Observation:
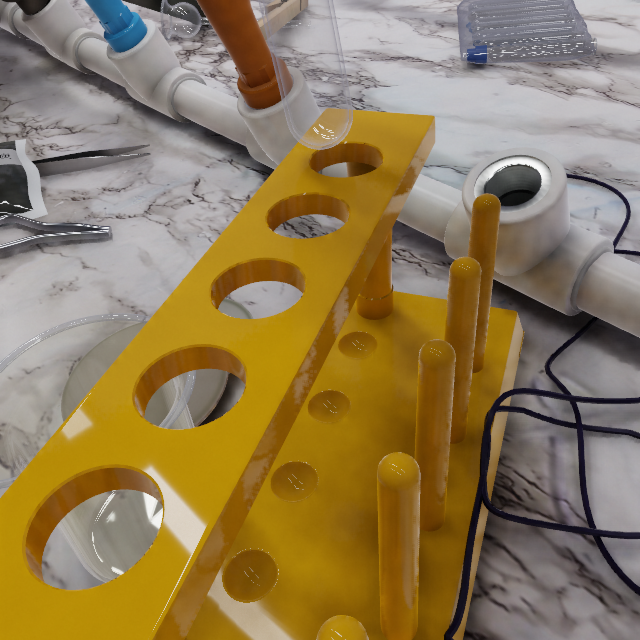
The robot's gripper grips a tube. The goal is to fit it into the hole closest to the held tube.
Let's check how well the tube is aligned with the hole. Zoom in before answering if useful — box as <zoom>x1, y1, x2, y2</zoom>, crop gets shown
<zoom>240, 0, 460, 220</zoom>
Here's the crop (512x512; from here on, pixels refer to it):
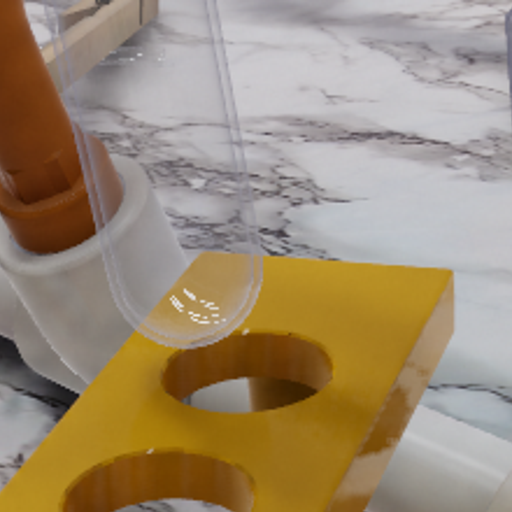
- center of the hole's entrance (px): [247, 369]
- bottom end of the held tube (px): [201, 343]
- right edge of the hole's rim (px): [333, 362]
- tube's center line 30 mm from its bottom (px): [149, 96]
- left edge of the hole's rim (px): [162, 376]
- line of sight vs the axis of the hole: 63°
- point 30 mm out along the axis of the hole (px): [233, 132]
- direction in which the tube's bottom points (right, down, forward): [0.21, 0.85, 0.49]
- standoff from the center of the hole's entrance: 3.4 mm
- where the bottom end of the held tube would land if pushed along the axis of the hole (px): [203, 368]
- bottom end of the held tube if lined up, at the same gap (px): [246, 345]

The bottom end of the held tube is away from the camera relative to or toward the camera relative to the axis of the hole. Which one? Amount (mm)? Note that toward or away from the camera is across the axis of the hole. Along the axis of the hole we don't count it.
away, 1.4 mm

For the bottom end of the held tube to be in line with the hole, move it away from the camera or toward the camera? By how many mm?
toward, 1.4 mm

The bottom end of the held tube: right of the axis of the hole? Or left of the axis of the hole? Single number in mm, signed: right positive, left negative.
-5.7

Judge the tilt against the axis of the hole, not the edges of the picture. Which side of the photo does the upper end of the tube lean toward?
The left.

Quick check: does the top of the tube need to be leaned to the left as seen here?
No.

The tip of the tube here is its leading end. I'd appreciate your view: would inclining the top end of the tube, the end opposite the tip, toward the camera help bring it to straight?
Yes

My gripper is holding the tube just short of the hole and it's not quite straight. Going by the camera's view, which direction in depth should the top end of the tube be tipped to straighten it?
Toward the camera
